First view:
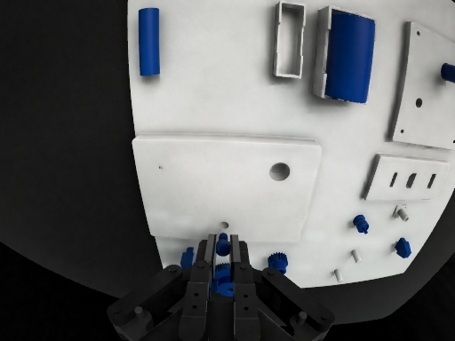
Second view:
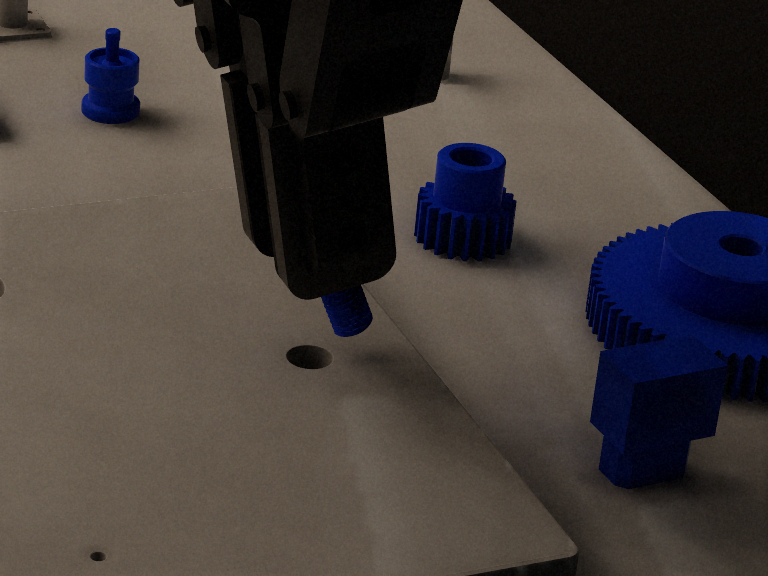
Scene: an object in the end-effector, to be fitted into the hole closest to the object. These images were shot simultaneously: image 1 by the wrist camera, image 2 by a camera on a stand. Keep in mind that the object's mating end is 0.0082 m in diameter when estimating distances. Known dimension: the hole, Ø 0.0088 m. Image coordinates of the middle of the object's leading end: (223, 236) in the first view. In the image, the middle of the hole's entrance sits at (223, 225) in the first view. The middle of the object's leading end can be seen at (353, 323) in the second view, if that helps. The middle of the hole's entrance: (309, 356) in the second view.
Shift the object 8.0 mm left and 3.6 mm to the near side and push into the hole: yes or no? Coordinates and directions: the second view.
No. Tilt the object's rear end 21° right and 8° to the far side, pivoting on its leading end. Then make that move, and guide it straight in.
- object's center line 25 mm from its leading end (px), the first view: (223, 248)
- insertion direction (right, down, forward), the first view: [0.04, -0.48, 0.88]
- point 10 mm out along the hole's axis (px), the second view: (313, 312)
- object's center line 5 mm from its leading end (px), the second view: (345, 304)
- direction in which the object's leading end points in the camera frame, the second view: [0.28, 0.78, 0.56]
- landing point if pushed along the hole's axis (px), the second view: (351, 350)
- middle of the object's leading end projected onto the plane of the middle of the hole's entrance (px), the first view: (223, 232)
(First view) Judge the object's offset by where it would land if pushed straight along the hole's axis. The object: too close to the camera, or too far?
Too far
